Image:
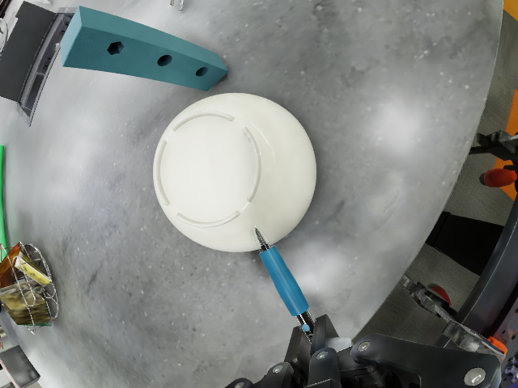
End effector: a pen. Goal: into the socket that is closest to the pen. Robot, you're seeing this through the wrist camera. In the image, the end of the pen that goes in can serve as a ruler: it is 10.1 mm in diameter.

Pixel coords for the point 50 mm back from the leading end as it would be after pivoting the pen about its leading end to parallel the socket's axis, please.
(296, 302)

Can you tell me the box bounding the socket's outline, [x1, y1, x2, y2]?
[157, 54, 172, 66]

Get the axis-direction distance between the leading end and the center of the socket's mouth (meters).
0.1237 m

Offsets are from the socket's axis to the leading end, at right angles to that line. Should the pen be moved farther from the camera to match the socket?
No

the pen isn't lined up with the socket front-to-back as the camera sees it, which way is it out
back, away from the camera

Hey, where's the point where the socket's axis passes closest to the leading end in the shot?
(251, 227)

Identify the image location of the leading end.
(254, 225)

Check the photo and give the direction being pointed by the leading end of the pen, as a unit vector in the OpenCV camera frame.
[-0.47, -0.87, 0.16]

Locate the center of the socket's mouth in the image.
(164, 60)

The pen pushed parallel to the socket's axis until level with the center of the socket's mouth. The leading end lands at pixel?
(168, 60)

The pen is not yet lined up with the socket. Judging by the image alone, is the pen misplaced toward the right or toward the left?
Toward the right

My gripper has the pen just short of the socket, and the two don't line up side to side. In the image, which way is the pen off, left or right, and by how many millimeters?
Right, 1.9 mm

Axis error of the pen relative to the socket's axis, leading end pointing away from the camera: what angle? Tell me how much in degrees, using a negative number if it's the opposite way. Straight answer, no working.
4

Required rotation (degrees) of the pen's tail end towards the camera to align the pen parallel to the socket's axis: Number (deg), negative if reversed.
-4
